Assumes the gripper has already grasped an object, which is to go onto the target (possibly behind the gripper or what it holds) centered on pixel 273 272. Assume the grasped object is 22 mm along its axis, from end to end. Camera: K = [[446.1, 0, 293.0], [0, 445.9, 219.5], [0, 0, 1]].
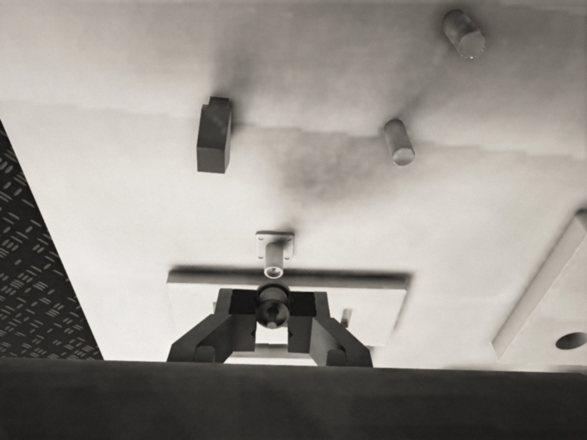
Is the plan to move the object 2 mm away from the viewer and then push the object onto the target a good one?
No. Swing the object's back end 22° away from the viewer, pivoting on its leading end. Then make that move, and slide it straight on.
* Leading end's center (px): (273, 294)
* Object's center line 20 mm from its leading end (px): (272, 322)
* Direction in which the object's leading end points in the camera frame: [-0.02, -0.35, 0.94]
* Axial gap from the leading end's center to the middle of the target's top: 13 mm
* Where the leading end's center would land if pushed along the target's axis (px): (274, 270)
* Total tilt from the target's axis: 22°
